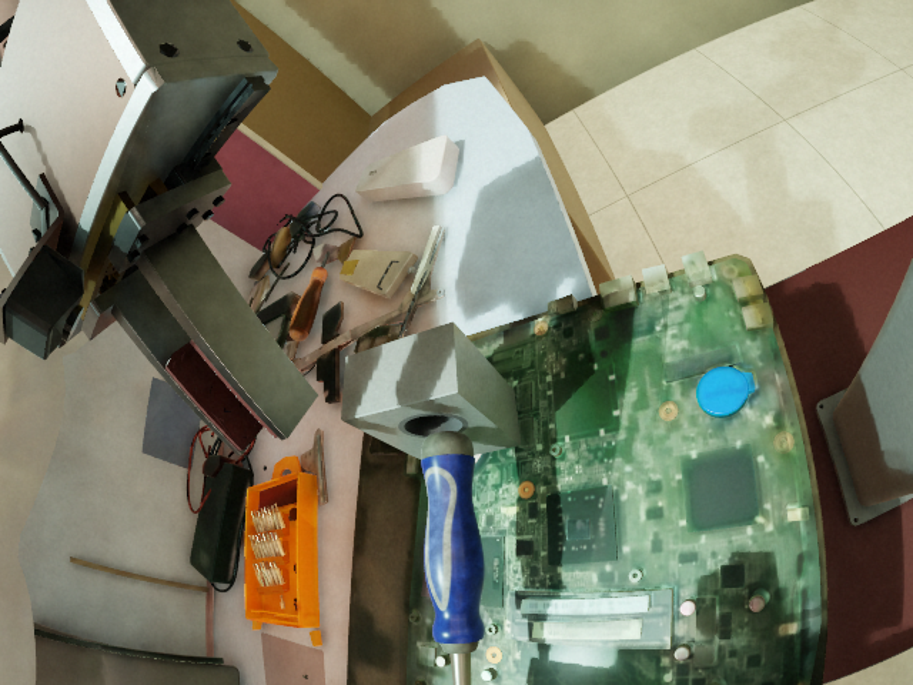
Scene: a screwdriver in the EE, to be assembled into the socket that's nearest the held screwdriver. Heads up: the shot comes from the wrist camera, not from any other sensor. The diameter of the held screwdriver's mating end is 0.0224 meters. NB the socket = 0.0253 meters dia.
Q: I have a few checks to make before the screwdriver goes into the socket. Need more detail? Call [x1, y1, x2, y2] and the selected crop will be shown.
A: [330, 410, 570, 650]
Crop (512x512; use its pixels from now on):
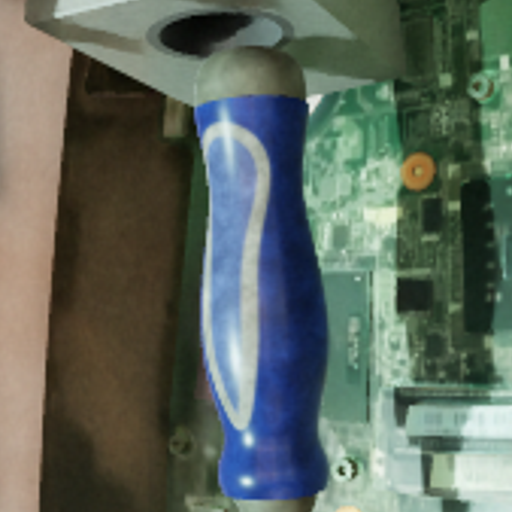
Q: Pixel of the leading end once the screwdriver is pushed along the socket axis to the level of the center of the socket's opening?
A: (247, 39)
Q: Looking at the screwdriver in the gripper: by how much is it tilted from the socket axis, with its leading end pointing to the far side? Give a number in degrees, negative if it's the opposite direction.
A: -4.2
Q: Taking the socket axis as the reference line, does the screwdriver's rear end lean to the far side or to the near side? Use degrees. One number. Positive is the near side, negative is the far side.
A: -4.2
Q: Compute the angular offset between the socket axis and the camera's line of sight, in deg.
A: 68.9 degrees
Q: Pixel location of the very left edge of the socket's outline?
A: (158, 38)
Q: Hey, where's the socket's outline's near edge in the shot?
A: (218, 12)
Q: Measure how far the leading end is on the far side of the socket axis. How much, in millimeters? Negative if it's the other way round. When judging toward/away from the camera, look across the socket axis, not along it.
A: 2
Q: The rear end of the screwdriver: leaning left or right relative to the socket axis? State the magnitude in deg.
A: right, 0.5 degrees
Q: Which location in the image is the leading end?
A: (248, 50)
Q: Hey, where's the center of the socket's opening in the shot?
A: (220, 36)
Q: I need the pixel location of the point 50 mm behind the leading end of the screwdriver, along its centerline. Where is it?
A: (263, 296)
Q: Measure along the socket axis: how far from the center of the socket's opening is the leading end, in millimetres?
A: 3 mm
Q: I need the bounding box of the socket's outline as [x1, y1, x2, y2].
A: [158, 12, 282, 57]
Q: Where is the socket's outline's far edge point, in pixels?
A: (222, 57)
